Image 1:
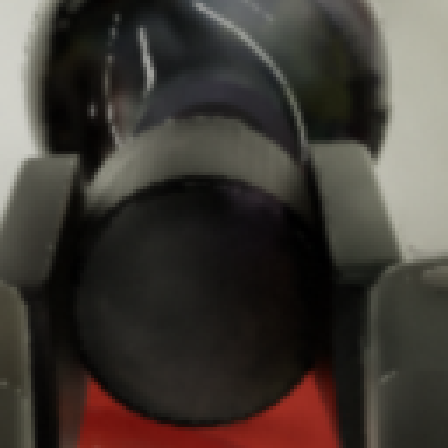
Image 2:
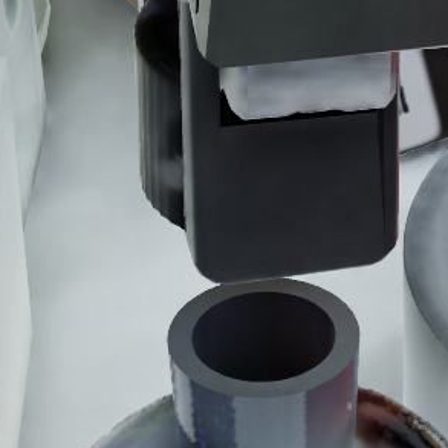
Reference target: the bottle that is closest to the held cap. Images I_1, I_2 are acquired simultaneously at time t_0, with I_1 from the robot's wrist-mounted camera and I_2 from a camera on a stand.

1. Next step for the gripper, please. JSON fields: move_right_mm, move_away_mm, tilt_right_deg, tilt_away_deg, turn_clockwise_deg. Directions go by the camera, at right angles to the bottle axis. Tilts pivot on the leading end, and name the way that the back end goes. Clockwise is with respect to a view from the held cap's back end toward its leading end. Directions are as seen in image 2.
{"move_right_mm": -0.5, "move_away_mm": 1.9, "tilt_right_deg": 1, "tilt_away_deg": 0, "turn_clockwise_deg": 0}
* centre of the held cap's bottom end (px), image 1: (199, 232)
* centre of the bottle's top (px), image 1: (212, 163)
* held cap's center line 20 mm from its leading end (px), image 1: (201, 303)
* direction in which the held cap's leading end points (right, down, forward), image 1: [-0.03, -0.14, 0.99]
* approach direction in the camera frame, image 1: [-0.03, -0.16, 0.99]
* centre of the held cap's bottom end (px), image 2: (261, 173)
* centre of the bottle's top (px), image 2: (263, 335)
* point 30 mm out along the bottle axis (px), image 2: (255, 122)
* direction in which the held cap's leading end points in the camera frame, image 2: [-0.03, 0.79, 0.61]
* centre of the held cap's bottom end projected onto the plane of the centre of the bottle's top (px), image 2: (268, 345)
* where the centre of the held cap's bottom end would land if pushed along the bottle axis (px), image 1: (197, 165)
